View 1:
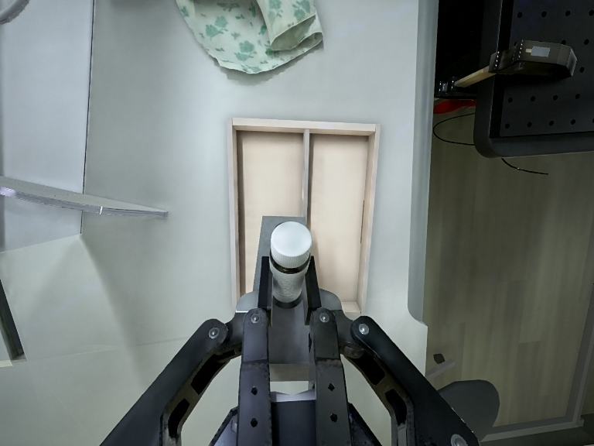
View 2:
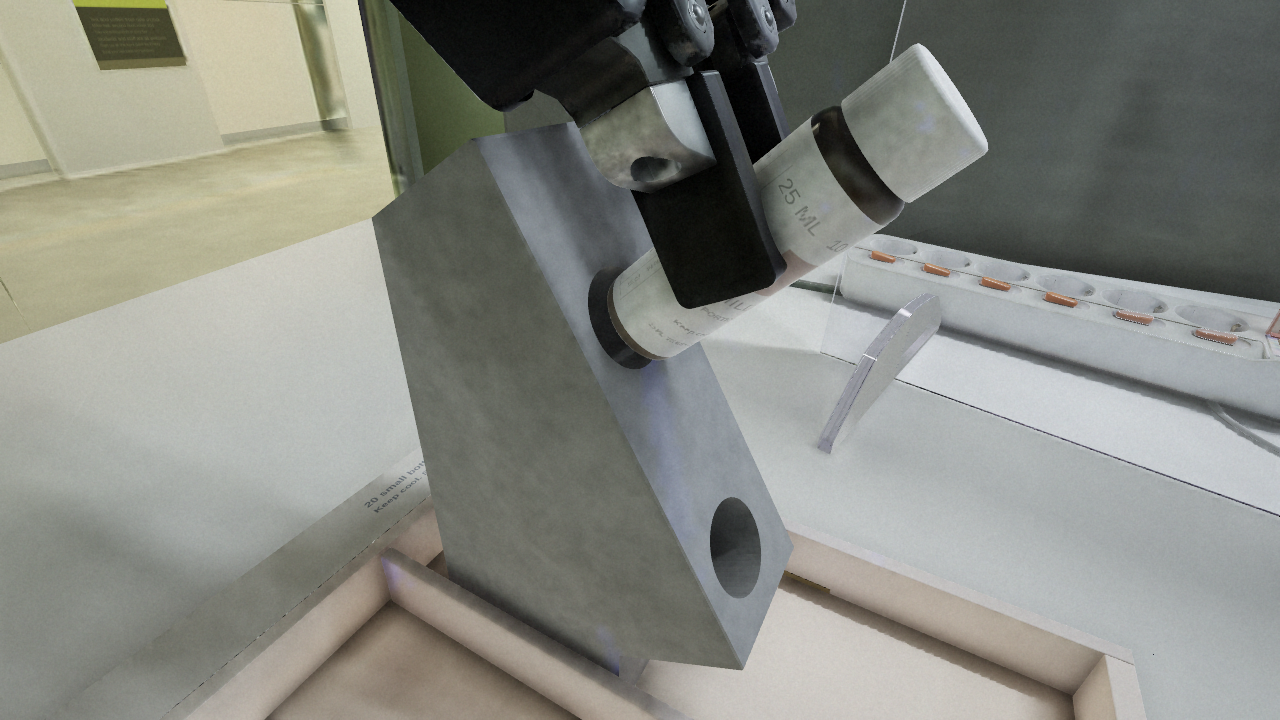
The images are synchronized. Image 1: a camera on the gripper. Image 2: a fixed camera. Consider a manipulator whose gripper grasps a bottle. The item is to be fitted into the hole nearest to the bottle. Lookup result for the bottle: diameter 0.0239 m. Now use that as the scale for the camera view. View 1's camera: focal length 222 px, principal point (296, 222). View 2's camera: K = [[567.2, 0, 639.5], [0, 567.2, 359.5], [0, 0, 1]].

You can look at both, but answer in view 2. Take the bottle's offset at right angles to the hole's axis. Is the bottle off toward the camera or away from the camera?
away from the camera
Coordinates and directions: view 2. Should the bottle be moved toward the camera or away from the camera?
toward the camera
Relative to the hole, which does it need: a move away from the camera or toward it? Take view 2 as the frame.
toward
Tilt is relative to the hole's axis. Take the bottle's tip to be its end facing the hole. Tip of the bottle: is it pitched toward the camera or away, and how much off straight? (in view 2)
Away, 2.6°
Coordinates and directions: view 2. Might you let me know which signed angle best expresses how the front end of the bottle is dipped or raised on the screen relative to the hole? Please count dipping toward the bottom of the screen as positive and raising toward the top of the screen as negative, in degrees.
+12.8°
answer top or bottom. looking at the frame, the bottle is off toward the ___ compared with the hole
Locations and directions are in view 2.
bottom
